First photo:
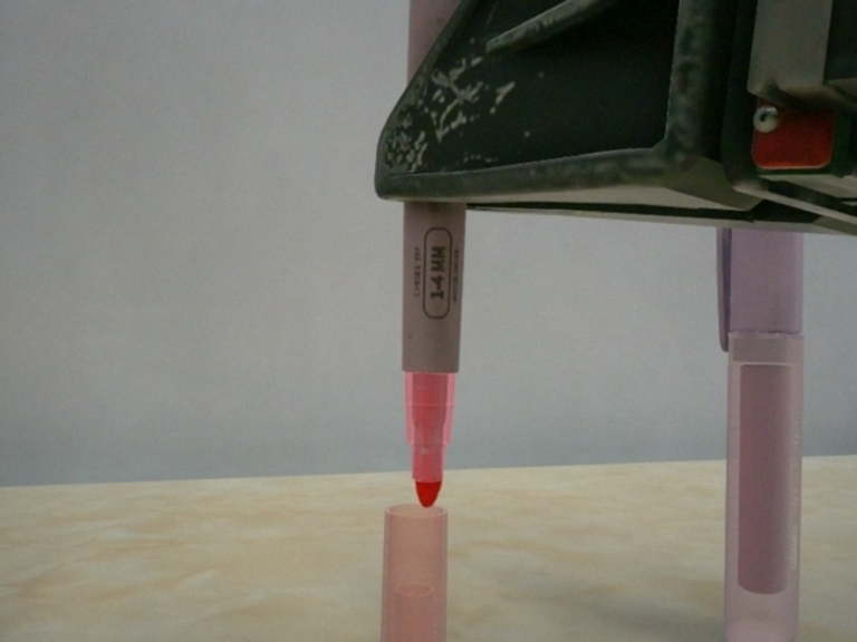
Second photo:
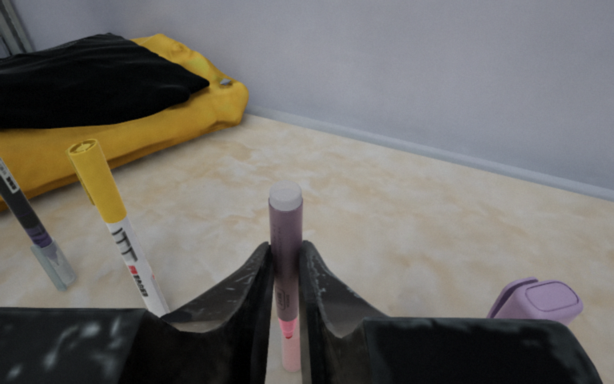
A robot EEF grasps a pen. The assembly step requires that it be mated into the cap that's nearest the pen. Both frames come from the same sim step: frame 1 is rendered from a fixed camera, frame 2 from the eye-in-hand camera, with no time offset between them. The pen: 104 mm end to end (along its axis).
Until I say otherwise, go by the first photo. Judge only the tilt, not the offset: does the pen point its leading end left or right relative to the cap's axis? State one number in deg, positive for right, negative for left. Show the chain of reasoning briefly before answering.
Leading end at (426, 508)
50 mm back along its center line: (433, 248)
If it were straight, that would be at (432, 248)
The difference has a component of 1.4 px right
At about 5.19 px/mm, that's 1.4 / 5.19 = 0.3 mm
Its back end leans asin(0.3 / 50) = 0° that way
Answer: 0

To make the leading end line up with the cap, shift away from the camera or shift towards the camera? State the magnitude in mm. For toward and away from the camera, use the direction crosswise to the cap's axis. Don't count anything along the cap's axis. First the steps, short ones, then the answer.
The first photo: leading end at (426, 508), cap at (416, 509)
The second photo: leading end at (288, 337), cap at (292, 328)
Let g be the gap along the axis, d the offset away from the first photo's camera, and s the offset to the right in the first photo
s ≈ 2.0 mm
In the first photo it looks 0.4 mm out along the axis: 0.98 g + 0.22 d = 0.4
In the second photo it looks -2.6 mm across the axis (right is positive): 0.68 d + 0.73 s = -2.6
Solving: g = 1.7 mm, d = -6.0 mm
Answer: 6.0 mm away
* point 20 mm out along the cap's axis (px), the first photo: (418, 409)
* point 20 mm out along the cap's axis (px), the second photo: (293, 308)
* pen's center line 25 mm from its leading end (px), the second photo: (287, 312)
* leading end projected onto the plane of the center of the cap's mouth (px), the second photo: (288, 338)
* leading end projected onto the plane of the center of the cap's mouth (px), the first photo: (426, 516)

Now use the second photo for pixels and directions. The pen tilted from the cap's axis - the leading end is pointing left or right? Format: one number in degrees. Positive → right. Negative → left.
0
